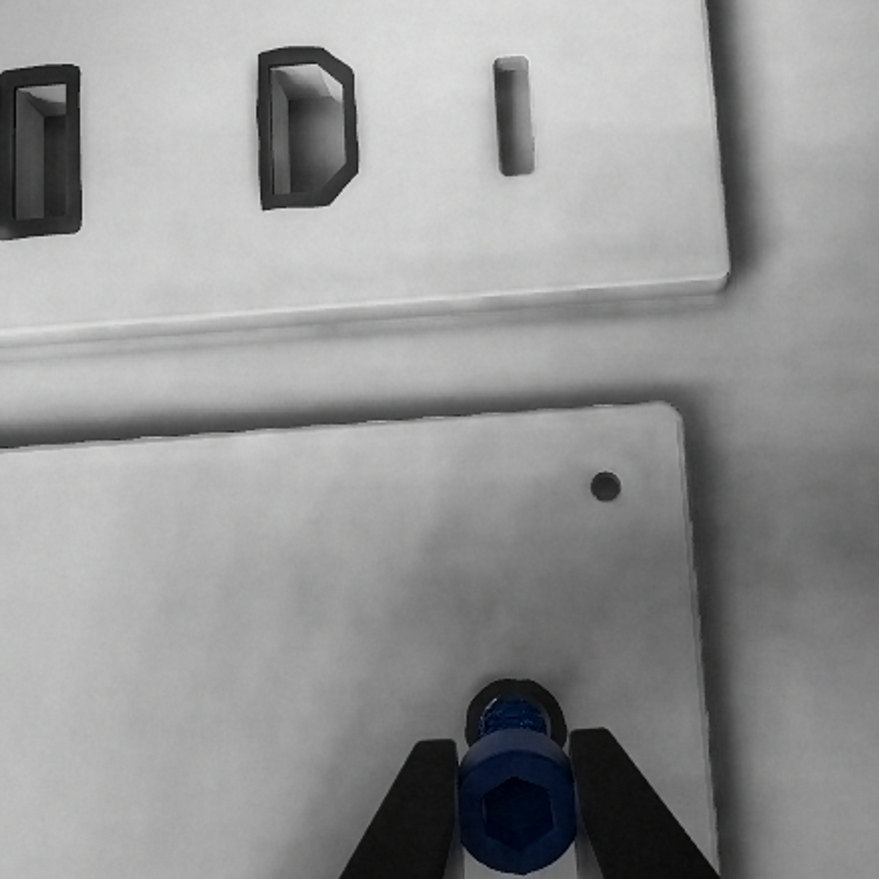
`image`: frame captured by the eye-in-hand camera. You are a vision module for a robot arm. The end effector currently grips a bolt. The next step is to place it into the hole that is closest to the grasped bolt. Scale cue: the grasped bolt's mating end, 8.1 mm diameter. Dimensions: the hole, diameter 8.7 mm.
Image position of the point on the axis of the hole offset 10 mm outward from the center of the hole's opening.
(510, 732)
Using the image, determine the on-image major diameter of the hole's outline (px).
74
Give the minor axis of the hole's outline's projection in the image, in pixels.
71
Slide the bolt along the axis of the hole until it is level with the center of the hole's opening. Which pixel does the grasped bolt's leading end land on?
(513, 729)
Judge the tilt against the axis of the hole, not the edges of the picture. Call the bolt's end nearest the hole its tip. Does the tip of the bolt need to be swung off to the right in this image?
Yes.
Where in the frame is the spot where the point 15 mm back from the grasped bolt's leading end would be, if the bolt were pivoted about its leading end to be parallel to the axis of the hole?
(504, 737)
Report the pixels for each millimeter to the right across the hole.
8.1
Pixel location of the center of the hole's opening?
(515, 728)
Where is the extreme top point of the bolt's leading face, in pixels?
(512, 696)
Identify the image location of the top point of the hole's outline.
(515, 691)
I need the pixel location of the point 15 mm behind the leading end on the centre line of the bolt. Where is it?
(514, 770)
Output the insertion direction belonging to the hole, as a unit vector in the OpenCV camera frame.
[0.07, 0.16, 0.98]
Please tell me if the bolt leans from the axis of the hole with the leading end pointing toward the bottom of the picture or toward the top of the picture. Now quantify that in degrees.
13.9 degrees up
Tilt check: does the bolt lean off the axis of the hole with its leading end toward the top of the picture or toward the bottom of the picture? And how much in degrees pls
13.9 degrees up
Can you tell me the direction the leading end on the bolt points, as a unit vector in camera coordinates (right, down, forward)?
[0.00, -0.08, 1.00]
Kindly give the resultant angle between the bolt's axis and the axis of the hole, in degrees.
14.6
